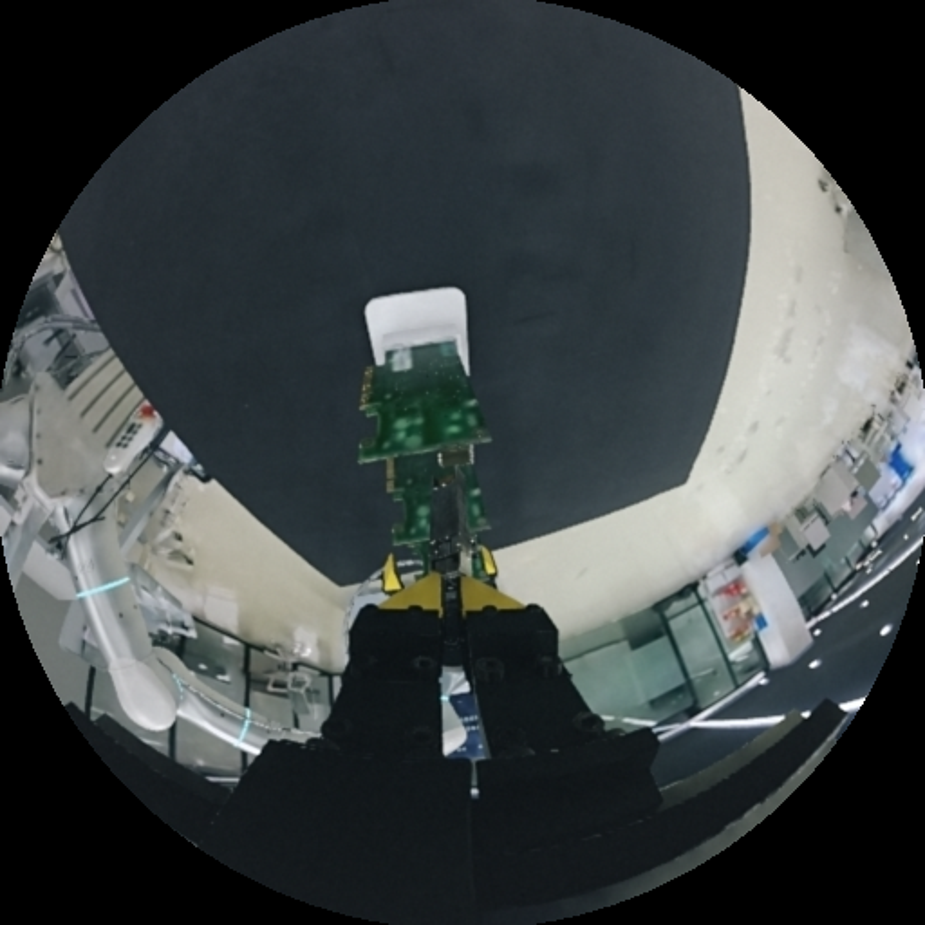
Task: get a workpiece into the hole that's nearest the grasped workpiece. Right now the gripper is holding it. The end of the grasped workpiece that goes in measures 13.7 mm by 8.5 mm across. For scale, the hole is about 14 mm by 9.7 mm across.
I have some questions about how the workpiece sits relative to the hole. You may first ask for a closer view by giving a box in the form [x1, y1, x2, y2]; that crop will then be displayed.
[360, 390, 550, 580]
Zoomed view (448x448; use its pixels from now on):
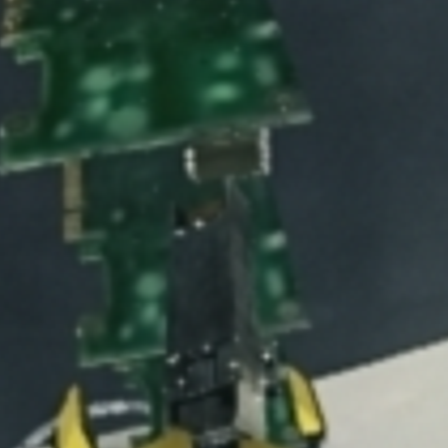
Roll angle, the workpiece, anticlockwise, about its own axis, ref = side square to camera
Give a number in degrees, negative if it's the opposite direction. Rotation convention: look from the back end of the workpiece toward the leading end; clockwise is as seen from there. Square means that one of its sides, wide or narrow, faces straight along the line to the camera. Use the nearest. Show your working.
Across its leading end, its midline runs from [180, 212] to [239, 187]
Square to the camera, that would run from [175, 200] to [243, 199]
So it's rolled about 29° anticlockwise
Answer: 29
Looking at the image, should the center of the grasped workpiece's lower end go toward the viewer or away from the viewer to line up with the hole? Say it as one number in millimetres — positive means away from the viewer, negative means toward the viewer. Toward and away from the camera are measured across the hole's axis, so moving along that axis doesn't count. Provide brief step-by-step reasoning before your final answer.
Leading end at [209, 200], hole at [227, 160]
Gap along the axis ≈ 4.8 mm
Pushed straight in, it lands at [206, 183]
Its miss has a component of 18.2 px away from the viewer
Scale that way ≈ 3.51 px/mm
Offset = 18.2 / 3.51 = 5.2 mm
Answer: -5.2
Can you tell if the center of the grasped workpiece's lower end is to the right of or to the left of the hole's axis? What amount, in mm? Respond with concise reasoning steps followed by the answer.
Leading end at [209, 200], hole at [227, 160]
Gap along the axis ≈ 4.8 mm
Pushed straight in, it lands at [206, 183]
Its miss has a component of 25.3 px to the left
Scale that way ≈ 4.96 px/mm
Offset = 25.3 / 4.96 = 5.1 mm
Answer: left, 5.1 mm
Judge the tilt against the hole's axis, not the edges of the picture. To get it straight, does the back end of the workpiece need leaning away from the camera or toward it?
Away from the camera
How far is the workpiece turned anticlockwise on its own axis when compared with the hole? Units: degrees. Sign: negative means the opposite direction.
24
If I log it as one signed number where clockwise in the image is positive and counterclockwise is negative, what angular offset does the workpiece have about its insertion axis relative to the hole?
-24°
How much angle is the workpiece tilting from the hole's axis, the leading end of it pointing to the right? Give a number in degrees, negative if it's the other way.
7
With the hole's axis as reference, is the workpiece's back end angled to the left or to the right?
left
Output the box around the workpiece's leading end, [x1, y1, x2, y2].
[169, 173, 249, 225]
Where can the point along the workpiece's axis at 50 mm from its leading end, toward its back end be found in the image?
[213, 416]
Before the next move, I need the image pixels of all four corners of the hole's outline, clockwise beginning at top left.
[189, 148], [260, 136], [263, 171], [195, 183]
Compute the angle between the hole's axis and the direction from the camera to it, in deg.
44°
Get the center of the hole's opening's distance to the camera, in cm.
15.2 cm
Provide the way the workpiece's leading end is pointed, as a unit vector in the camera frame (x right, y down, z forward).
[-0.04, -0.64, 0.77]
